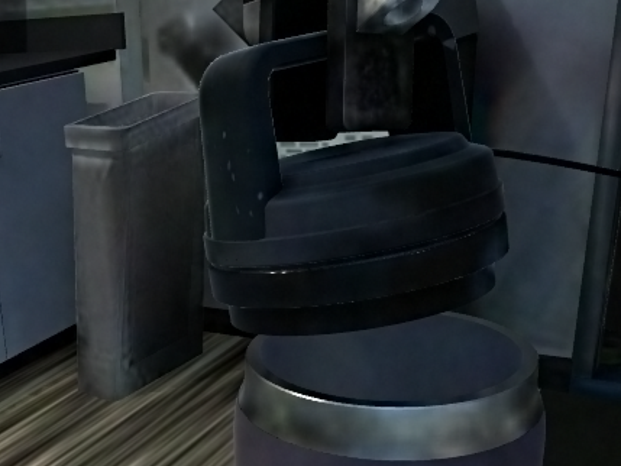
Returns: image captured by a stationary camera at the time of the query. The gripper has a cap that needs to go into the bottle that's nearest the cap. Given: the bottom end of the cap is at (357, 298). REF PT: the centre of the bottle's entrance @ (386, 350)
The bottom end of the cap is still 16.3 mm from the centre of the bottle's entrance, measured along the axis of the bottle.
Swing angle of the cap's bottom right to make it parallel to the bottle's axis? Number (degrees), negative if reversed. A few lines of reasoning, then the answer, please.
Bottom at (357, 298)
50 mm back along its center line: (333, 110)
If it were straight, that would be at (364, 108)
The difference has a component of 31.3 px left
At about 4.08 px/mm, that's 31.3 / 4.08 = 7.7 mm
Its upper end leans asin(7.7 / 50) = 9° that way, so its bottom points right
=> -9
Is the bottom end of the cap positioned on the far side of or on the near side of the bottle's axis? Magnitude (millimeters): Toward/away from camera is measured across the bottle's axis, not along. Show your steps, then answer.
Bottom at (357, 298), bottle at (386, 350)
Gap along the axis ≈ 16.3 mm
Pushed straight in, it lands at (355, 354)
Its miss has a component of 4.4 px to the near side
Scale that way ≈ 1.29 px/mm
Offset = 4.4 / 1.29 = 3.4 mm
=> Near side, 3.4 mm
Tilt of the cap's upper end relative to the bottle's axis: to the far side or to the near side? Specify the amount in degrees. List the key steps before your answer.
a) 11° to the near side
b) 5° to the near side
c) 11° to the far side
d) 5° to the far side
If it were straight, the cap would be seen about 72° from end-on
It's seen about 77° from end-on
Its upper end leans 77 - 72 = 5° to the far side, so its bottom points to the near side
=> d
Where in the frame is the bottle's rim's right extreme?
(523, 352)
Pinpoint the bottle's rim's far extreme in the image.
(386, 309)
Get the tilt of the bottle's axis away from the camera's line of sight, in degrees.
69°
